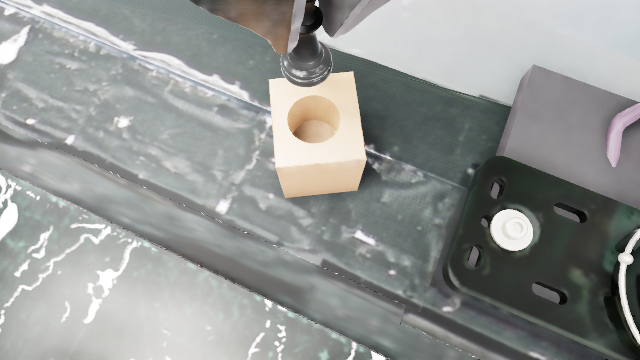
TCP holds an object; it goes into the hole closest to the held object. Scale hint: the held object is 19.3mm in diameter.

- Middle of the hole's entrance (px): (313, 118)
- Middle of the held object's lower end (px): (306, 66)
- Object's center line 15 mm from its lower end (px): (304, 39)
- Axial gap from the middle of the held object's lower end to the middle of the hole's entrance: 0.0285 m
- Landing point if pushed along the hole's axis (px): (308, 103)
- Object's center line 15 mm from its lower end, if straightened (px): (305, 41)
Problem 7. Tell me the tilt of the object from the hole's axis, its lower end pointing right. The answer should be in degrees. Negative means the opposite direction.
1
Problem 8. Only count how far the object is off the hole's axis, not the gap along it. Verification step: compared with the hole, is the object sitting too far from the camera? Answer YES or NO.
YES
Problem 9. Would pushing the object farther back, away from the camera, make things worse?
Yes
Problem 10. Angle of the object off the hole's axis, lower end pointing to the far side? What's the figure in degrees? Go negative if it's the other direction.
-4
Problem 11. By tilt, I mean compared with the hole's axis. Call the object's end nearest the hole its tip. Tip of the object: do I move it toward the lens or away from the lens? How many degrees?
Away from the lens, 4°
